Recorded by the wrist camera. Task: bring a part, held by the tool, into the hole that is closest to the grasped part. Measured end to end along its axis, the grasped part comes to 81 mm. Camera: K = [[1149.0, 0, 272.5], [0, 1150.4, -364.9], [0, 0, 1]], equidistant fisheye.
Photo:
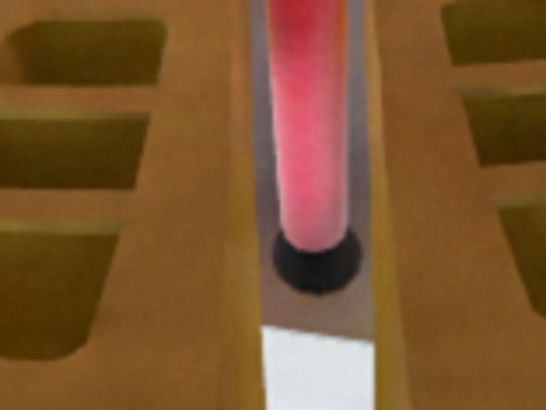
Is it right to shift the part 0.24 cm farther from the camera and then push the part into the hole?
Not yet. That move goes the wrong way. Move the part 0.24 cm closer to the camera. Then push it straight in.
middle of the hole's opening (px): [317, 255]
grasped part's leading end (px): [314, 225]
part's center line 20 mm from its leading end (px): [310, 114]
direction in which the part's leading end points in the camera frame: [0.05, 0.88, 0.47]
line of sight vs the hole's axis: 32 degrees
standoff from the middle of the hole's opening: 0.24 cm
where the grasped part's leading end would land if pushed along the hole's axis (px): [314, 237]
